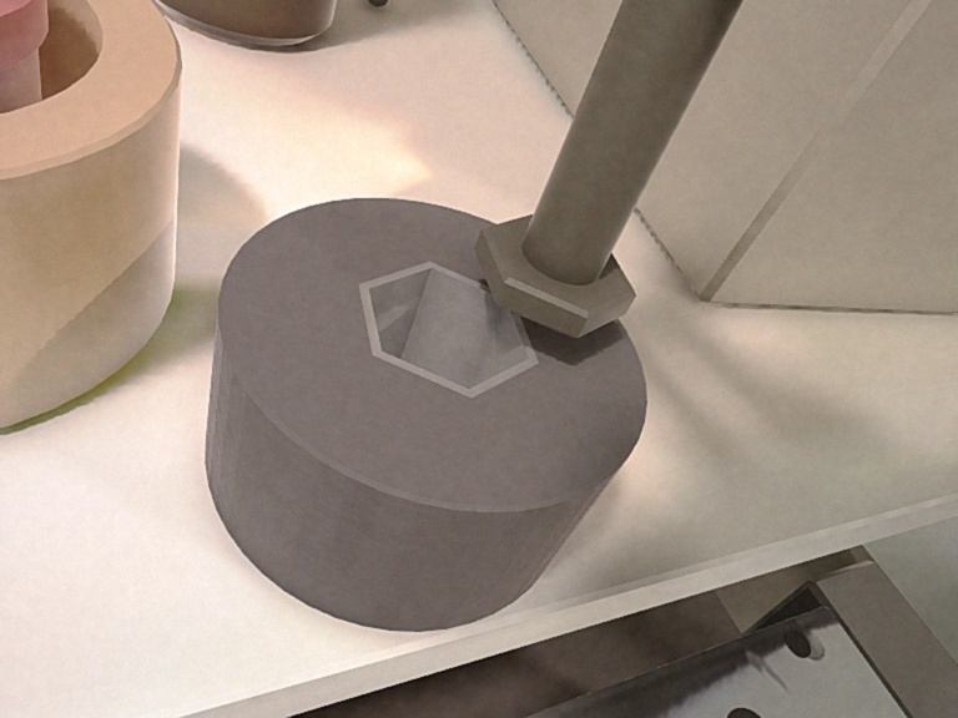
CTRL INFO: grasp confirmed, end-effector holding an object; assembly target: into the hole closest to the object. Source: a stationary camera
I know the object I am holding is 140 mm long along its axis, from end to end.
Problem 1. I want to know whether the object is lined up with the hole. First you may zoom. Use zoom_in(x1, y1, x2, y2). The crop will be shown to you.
zoom_in(130, 0, 720, 590)
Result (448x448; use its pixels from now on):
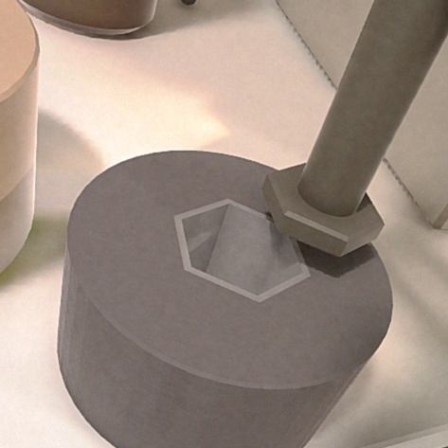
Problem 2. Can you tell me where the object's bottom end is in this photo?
[317, 216]
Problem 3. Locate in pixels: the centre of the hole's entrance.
[242, 245]
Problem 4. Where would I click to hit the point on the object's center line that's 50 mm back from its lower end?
[403, 36]
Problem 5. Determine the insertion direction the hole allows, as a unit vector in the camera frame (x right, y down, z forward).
[-0.30, 0.69, 0.66]
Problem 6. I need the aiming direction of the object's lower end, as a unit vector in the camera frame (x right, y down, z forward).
[-0.31, 0.70, 0.64]
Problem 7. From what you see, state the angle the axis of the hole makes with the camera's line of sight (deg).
51°
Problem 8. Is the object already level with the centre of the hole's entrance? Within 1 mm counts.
no
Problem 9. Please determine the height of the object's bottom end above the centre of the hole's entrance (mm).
10 mm
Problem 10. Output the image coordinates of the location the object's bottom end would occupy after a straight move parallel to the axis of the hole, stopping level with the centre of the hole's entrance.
[304, 243]
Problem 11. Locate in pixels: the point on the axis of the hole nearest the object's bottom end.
[253, 217]
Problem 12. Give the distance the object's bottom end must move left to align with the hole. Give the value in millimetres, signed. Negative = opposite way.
+16
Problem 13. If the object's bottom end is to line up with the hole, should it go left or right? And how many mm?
left, 16 mm
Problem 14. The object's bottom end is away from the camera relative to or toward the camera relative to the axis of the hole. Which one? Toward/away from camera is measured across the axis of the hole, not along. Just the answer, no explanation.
away
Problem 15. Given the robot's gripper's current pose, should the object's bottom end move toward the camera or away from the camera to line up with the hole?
toward
